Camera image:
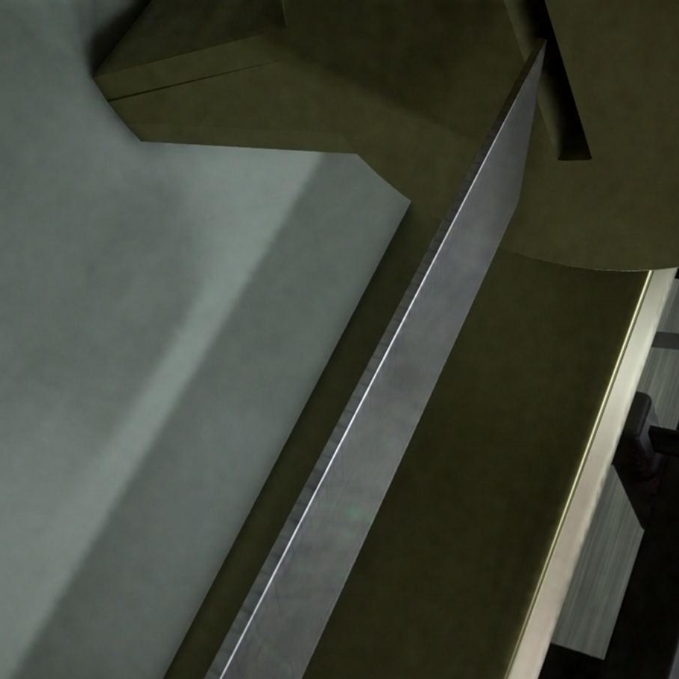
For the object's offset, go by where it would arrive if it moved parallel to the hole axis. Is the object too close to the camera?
No.
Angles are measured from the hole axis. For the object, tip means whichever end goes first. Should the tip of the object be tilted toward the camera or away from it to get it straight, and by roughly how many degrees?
Toward the camera, 10.0°
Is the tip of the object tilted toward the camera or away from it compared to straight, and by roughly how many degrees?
Away from the camera, 10.0°
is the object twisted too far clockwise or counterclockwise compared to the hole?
clockwise
